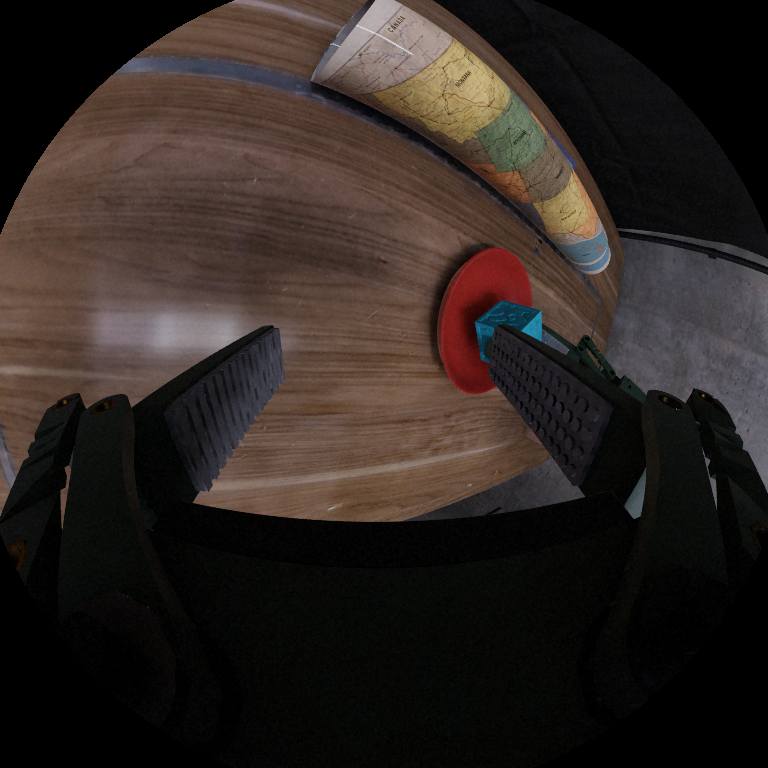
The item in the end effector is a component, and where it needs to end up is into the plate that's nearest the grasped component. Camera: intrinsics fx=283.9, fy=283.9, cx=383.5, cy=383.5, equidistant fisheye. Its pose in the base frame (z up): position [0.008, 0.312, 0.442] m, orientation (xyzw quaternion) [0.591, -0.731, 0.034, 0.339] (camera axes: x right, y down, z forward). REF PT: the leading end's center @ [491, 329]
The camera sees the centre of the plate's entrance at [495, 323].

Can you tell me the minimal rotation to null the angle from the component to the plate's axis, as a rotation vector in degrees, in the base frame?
[-2, 2, 0]

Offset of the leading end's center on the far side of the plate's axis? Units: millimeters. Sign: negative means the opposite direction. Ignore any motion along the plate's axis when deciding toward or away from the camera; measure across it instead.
-11.7

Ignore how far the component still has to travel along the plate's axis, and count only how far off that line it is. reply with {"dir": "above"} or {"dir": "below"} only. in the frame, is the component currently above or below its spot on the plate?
{"dir": "below"}

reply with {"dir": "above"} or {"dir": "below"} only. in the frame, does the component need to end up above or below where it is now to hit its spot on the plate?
{"dir": "above"}

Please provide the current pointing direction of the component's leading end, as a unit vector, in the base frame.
[0.04, 0.03, -1.00]

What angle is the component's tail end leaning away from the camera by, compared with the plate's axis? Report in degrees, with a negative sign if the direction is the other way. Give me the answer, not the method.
2.6

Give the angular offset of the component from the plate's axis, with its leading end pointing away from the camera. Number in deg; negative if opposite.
-2.6

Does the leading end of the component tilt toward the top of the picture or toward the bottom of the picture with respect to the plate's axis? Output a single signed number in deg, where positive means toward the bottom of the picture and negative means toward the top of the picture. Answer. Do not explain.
-1.5

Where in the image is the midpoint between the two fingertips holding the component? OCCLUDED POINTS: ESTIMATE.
[503, 331]

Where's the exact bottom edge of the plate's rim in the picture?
[476, 392]

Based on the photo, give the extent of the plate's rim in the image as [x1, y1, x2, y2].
[443, 250, 531, 392]

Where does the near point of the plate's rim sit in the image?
[446, 310]

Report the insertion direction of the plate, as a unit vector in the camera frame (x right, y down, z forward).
[-0.54, -0.35, 0.77]

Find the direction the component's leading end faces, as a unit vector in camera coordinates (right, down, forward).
[-0.57, -0.37, 0.73]

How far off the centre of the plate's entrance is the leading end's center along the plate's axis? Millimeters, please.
4.3 mm

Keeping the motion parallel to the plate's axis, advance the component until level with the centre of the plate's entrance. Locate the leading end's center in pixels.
[488, 328]

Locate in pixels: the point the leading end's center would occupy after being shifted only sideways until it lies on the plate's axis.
[498, 324]
